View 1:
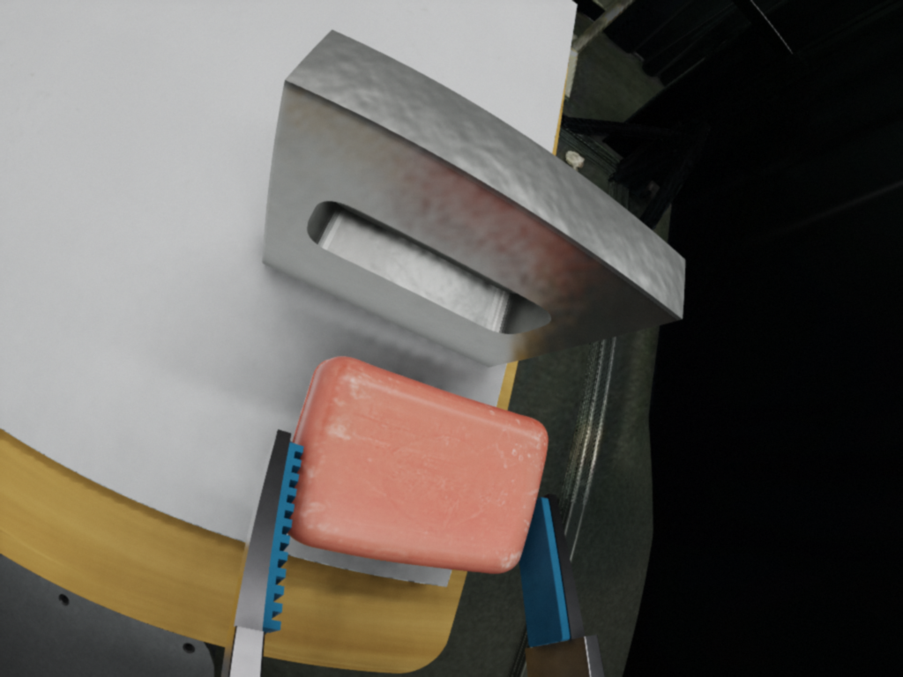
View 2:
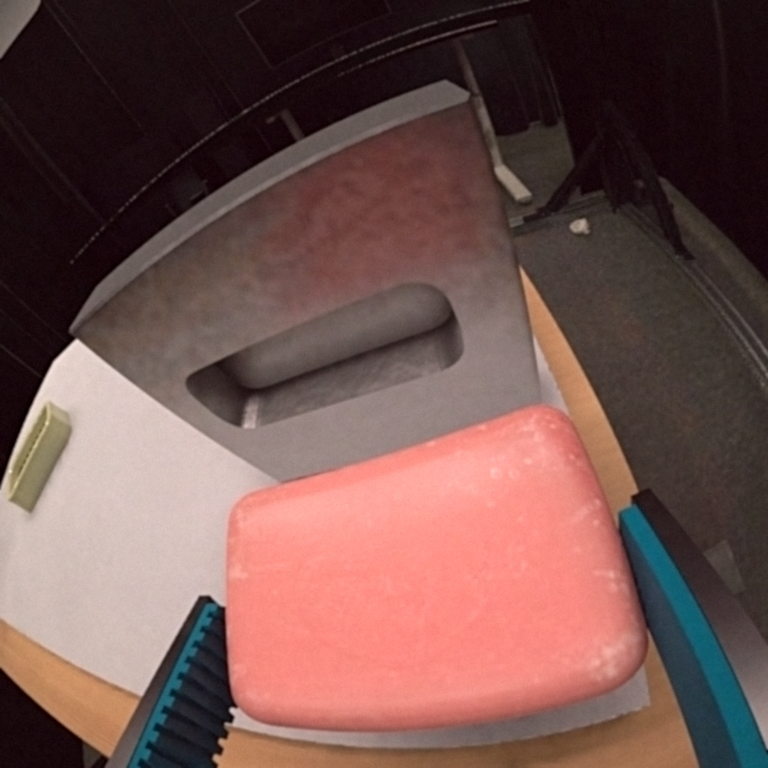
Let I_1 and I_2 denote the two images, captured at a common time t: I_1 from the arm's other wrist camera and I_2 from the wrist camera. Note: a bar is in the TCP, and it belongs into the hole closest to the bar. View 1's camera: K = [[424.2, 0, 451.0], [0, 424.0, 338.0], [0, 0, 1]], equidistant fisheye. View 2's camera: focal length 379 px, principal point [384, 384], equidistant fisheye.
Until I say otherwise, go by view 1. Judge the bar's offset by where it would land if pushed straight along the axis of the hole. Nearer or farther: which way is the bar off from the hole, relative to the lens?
Farther
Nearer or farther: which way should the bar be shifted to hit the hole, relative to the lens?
Nearer
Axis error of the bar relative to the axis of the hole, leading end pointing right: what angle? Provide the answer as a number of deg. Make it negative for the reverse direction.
-4
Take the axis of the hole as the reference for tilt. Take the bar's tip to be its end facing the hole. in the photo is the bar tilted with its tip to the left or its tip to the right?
left
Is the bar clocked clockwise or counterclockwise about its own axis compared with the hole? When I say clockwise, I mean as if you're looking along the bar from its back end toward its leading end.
clockwise
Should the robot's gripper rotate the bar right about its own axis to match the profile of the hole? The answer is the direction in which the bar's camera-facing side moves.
no
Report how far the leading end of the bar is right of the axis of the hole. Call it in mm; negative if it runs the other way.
15.1
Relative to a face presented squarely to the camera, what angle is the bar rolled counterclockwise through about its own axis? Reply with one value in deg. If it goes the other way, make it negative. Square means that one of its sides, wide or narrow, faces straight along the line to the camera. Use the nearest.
-24
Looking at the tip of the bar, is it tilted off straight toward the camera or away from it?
Toward
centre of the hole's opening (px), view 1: [429, 276]
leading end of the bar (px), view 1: [440, 391]
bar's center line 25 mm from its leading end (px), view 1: [421, 468]
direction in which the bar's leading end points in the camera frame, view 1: [0.24, -0.93, 0.29]
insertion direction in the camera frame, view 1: [0.29, -0.90, 0.32]
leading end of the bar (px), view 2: [390, 469]
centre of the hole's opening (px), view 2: [312, 371]
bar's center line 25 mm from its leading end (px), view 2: [408, 580]
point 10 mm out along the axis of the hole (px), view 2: [310, 401]
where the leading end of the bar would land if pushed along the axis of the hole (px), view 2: [383, 364]
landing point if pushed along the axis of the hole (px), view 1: [468, 306]
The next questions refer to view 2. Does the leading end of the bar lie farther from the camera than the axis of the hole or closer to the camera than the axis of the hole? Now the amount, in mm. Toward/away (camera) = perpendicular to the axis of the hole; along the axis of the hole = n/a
2.8 mm closer
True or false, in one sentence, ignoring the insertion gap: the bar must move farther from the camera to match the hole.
True, it must move farther from the camera.
